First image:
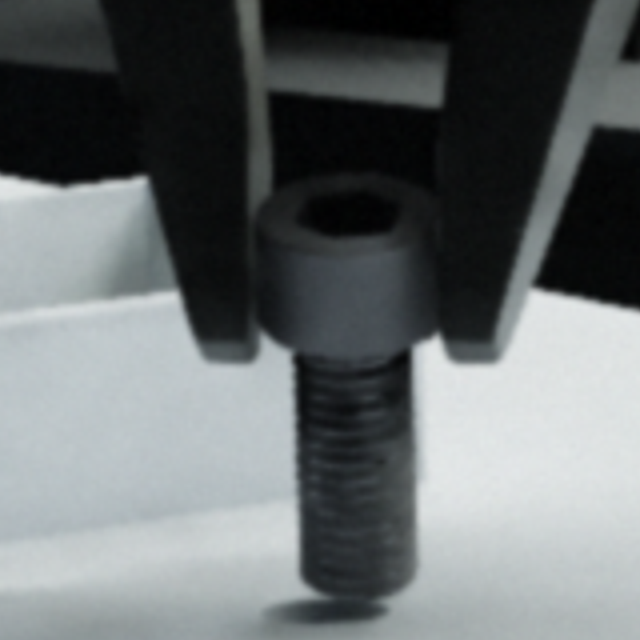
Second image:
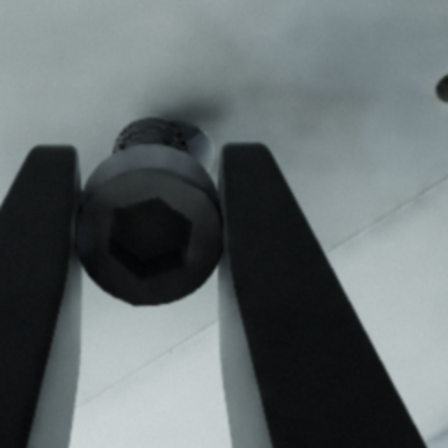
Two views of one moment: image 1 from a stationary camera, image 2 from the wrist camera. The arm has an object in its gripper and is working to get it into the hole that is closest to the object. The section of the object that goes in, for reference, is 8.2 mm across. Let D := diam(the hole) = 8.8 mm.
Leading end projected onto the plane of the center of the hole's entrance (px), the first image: (360,617)
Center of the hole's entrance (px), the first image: (323,610)
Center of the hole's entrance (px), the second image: (174,155)
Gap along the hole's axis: 2.9 mm
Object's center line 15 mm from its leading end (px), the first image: (353,383)
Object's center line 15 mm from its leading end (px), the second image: (150,193)
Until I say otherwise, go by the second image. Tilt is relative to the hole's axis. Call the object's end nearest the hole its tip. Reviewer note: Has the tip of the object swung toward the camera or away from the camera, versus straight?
The tip has swung 18° away from the camera.
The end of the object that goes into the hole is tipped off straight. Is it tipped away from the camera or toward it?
away
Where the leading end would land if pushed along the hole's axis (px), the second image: (150,138)
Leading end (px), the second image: (150,152)
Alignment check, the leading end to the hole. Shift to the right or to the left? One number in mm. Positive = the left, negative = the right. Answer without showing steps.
-2.6
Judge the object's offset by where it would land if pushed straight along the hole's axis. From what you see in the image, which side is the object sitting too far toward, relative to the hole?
The left
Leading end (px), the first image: (359,575)
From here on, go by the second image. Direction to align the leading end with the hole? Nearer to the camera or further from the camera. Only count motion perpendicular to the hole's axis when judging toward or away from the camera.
Further
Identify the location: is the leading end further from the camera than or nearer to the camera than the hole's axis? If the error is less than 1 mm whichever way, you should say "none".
Nearer
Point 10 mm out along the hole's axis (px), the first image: (320,468)
